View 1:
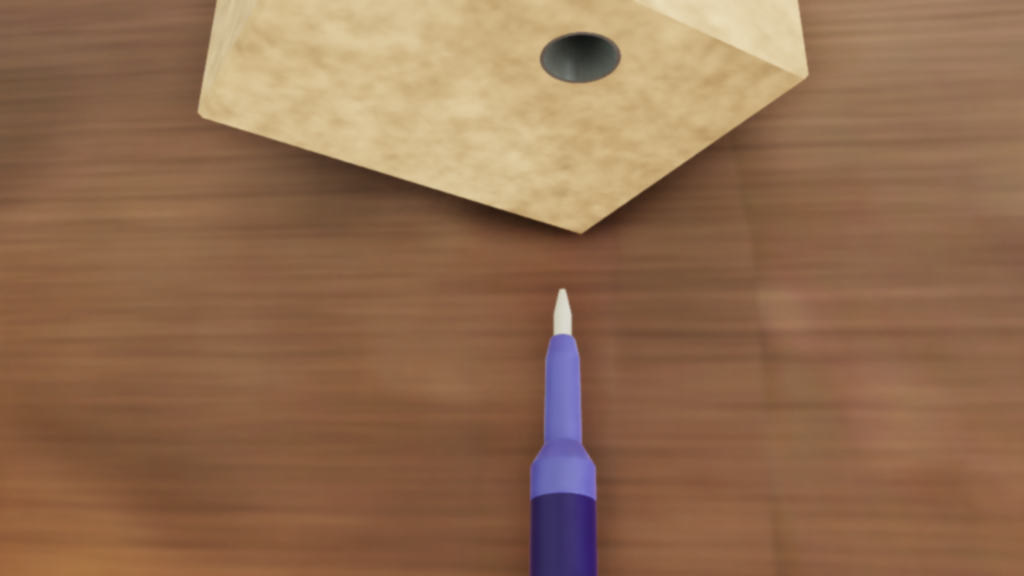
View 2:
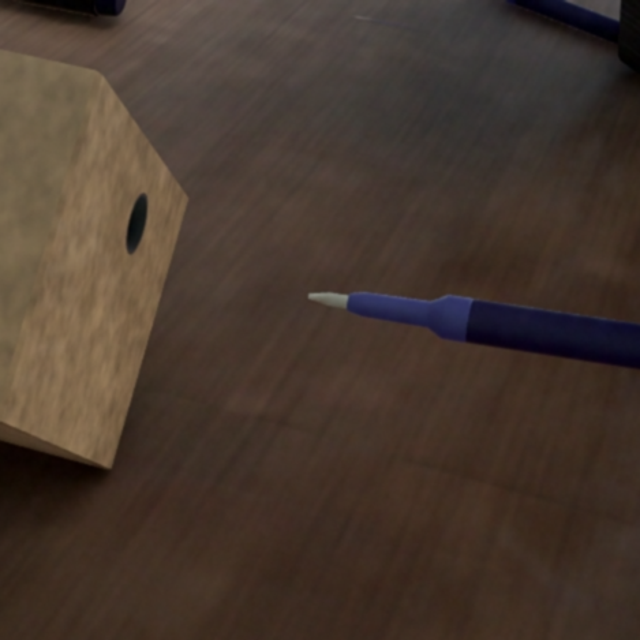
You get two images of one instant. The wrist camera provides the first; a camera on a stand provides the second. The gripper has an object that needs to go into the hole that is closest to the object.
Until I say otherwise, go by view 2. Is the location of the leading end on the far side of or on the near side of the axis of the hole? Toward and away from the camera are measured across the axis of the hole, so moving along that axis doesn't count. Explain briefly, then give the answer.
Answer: View 2: leading end at (309, 296), hole at (137, 223)
View 1: leading end at (562, 290), hole at (580, 58)
Let g be the gap along the axis, d the offset away from view 2's camera, and s the offset downward in view 2
s ≈ 3.7 mm
In view 2 it looks 22.6 mm out along the axis: 0.96 g + 0.27 d = 22.6
In view 1 it looks -2.2 mm across the axis (right is positive): 0.9 d - 0.43 s = -2.2
Solving: g = 23.7 mm, d = -0.7 mm
Final answer: near side
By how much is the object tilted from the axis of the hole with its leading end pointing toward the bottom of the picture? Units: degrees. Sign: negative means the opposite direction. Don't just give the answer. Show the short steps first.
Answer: Leading end at (309, 296)
30 mm back along its center line: (553, 333)
If it were straight, that would be at (549, 355)
The difference has a component of 21.5 px toward the top of the picture
At about 8.45 px/mm, that's 21.5 / 8.45 = 2.5 mm
Its rear end leans asin(2.5 / 30) = 5° that way, so its leading end points toward the bottom of the picture
Final answer: +5
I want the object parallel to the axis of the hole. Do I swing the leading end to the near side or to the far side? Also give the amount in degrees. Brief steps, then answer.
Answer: If it were straight, the object would be seen about 81° from end-on
It's seen about 78° from end-on
Its rear end leans 81 - 78 = 3° to the near side, so its leading end points to the far side
Final answer: 3° to the near side
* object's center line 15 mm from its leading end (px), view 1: (562, 445)
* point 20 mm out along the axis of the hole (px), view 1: (584, 238)
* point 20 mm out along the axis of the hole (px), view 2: (288, 260)
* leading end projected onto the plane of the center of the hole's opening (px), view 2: (129, 252)
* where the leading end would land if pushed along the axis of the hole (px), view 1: (559, 78)
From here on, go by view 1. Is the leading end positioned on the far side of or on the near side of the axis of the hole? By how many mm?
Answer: 3.1 mm to the far side
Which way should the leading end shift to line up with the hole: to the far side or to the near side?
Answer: near side
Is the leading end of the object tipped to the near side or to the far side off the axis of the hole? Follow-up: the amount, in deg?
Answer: 6° to the far side
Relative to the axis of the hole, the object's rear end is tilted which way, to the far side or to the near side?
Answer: near side
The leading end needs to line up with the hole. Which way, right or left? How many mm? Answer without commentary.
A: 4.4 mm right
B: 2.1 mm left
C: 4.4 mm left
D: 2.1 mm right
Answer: D
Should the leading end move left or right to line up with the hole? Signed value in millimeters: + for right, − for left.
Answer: +2.1
